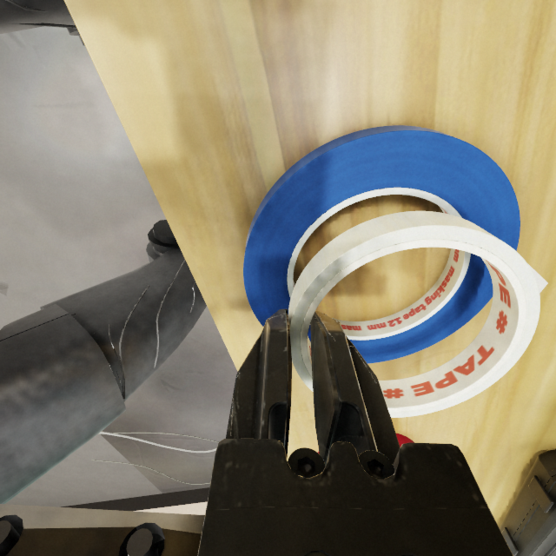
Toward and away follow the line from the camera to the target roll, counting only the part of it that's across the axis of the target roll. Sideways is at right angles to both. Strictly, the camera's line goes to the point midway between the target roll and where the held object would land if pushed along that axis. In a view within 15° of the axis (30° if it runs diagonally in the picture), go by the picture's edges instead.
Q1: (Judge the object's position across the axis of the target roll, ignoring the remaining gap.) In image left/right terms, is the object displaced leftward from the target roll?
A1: No
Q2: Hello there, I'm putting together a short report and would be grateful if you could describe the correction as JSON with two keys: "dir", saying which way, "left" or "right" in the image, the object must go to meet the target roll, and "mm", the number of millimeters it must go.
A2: {"dir": "left", "mm": 1}
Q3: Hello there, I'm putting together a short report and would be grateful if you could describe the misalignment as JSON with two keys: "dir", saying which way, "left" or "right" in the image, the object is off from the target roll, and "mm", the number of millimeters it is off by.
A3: {"dir": "right", "mm": 1}
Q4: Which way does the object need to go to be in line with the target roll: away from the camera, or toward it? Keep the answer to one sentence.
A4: It needs to go toward the camera.
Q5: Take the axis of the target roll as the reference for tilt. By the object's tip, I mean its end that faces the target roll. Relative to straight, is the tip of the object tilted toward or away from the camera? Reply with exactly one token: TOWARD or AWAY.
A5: AWAY
